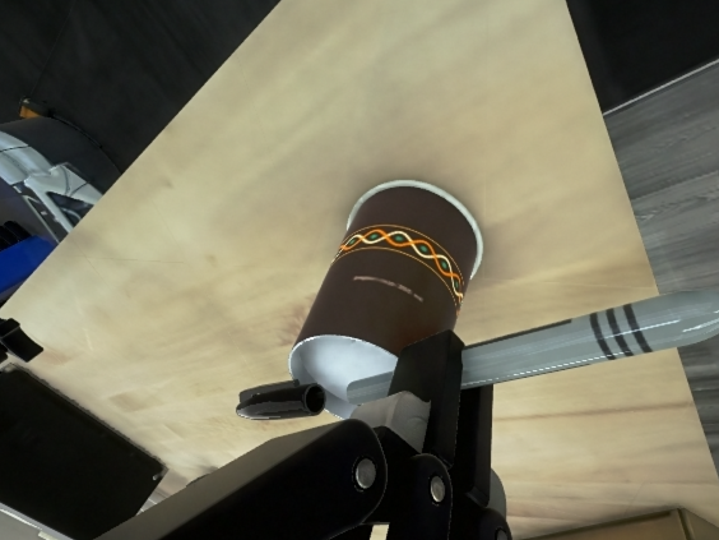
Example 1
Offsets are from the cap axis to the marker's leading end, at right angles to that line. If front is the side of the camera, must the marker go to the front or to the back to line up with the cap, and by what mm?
To the front, 2.3 mm.
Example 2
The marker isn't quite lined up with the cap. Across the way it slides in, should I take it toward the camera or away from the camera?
toward
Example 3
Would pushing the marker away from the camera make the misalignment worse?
Yes
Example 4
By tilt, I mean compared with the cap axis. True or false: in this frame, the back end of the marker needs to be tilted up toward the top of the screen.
False
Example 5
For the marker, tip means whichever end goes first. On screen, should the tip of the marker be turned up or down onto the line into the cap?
up
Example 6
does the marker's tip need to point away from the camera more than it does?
no
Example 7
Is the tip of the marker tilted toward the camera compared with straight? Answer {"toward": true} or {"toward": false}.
{"toward": false}
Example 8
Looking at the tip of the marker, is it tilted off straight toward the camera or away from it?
Away
